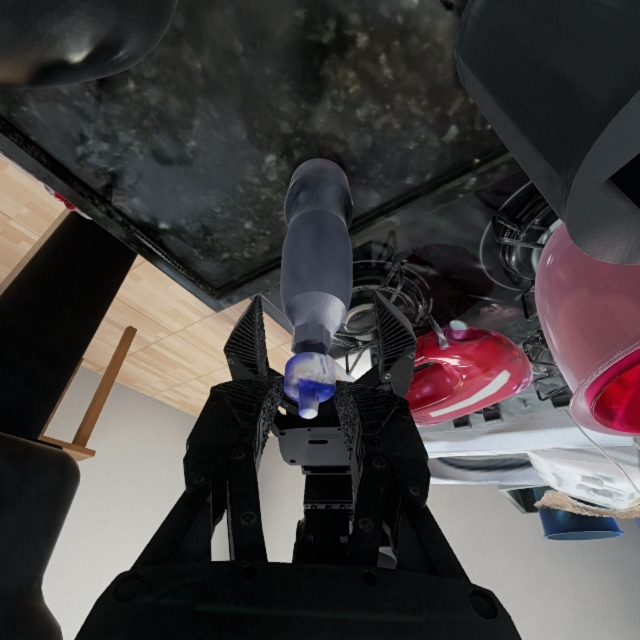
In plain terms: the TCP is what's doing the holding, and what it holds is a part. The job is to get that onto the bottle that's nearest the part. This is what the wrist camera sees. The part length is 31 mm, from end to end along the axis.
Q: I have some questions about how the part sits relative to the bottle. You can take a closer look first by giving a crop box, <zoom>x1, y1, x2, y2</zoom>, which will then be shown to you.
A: <zoom>250, 320, 390, 460</zoom>
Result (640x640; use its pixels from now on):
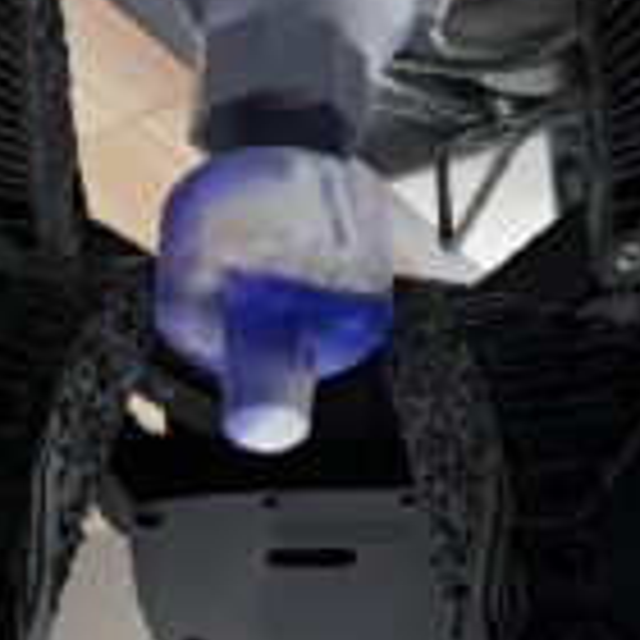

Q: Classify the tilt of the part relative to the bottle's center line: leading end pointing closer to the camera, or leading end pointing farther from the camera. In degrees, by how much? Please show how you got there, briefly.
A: If it were straight, the part would be seen about 59° from end-on
It's seen about 50° from end-on
Its tail end leans 59 - 50 = 9° closer to the camera, so its leading end points farther from the camera
So: 9 deg farther

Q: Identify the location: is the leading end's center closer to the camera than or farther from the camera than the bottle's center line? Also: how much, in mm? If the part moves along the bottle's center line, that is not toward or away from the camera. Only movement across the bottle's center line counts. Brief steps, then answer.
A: Leading end at [276, 222], bottle at [277, 135]
Gap along the axis ≈ 13.2 mm
Pushed straight on, it lands at [279, 138]
Its miss has a component of 2.0 px farther from the camera
Scale that way ≈ 4.13 px/mm
Offset = 2.0 / 4.13 = 0.5 mm
So: 0.5 mm farther

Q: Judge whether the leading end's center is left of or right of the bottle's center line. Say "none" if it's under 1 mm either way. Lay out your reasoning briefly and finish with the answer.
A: Leading end at [276, 222], bottle at [277, 135]
Gap along the axis ≈ 13.2 mm
Pushed straight on, it lands at [279, 138]
Its miss has a component of 2.3 px right
Scale that way ≈ 7.38 px/mm
Offset = 2.3 / 7.38 = 0.3 mm
So: none

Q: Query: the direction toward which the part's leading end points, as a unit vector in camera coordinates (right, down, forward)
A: [0.02, -0.66, 0.75]

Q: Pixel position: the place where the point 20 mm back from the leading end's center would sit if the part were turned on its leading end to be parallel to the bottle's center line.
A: [270, 363]
